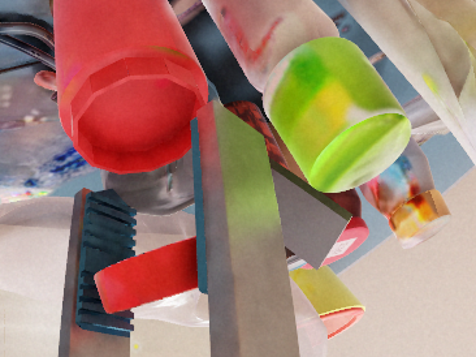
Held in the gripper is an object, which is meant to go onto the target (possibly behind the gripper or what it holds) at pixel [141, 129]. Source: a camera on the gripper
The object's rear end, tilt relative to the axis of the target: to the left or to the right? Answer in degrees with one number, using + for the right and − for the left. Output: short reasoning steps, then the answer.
Leading end at (171, 251)
10 mm back along its center line: (182, 283)
If it were straight, that would be at (180, 282)
The difference has a component of 1.6 px to the right
At about 3.53 px/mm, that's 1.6 / 3.53 = 0.5 mm
Its rear end leans asin(0.5 / 10) = 3° that way, so its leading end points to the left
Answer: 3
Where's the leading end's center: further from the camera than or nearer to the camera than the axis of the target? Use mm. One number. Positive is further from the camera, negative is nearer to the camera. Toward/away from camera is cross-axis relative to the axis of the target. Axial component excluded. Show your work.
Leading end at (171, 251), target at (141, 129)
Gap along the axis ≈ 31.1 mm
Pushed straight on, it lands at (149, 169)
Its miss has a component of 40.4 px further from the camera
Scale that way ≈ 2.07 px/mm
Offset = 40.4 / 2.07 = 19.5 mm
Answer: 19.5
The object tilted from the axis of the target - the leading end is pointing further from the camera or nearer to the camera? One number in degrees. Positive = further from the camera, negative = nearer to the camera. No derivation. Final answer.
-21
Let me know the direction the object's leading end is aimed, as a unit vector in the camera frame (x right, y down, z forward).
[-0.31, -0.92, 0.24]
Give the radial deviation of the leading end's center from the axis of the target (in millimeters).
19.5
